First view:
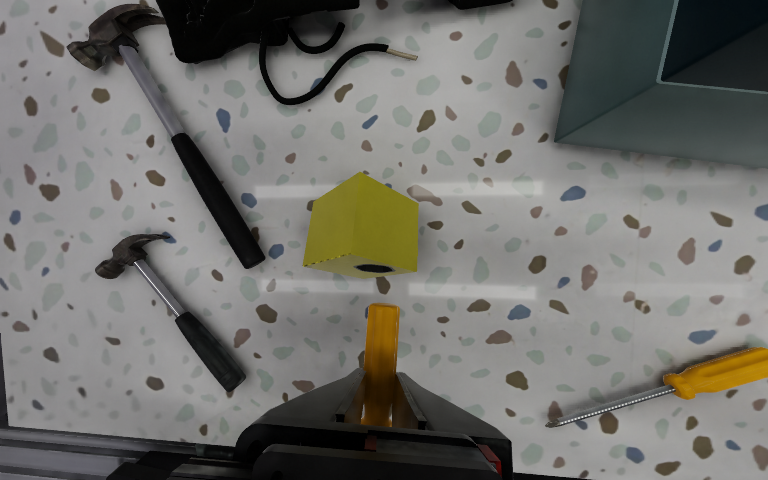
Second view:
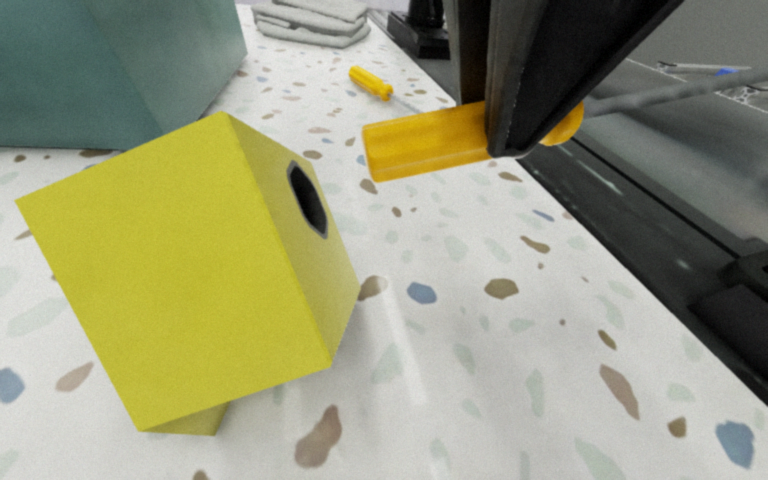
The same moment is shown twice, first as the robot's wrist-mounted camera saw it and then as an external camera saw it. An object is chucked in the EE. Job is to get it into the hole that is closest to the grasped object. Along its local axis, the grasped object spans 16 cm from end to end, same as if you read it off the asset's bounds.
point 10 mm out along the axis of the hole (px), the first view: (373, 285)
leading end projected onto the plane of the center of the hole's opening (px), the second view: (305, 180)
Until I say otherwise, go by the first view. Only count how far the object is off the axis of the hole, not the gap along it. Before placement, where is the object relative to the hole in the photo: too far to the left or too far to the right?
It's too far to the right.
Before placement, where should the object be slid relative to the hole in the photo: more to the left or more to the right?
It should be slid more to the left.
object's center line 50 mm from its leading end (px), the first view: (377, 398)
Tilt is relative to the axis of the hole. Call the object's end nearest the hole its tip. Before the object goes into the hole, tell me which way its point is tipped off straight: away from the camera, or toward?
Toward
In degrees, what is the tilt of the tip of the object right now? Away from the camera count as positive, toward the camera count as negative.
-11°
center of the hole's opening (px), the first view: (374, 268)
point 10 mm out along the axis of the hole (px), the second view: (340, 188)
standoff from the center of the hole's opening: 20 mm
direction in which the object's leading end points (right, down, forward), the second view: [-0.97, 0.22, -0.06]
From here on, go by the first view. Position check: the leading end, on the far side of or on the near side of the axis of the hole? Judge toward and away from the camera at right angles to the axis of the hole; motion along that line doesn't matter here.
near side
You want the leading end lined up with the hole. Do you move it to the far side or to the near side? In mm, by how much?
far side, 3 mm
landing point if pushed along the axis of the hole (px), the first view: (386, 268)
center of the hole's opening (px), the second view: (310, 200)
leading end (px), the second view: (364, 156)
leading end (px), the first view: (384, 303)
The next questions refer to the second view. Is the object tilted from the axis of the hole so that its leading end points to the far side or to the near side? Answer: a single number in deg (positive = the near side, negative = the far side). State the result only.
5
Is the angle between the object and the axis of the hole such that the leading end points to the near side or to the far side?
near side
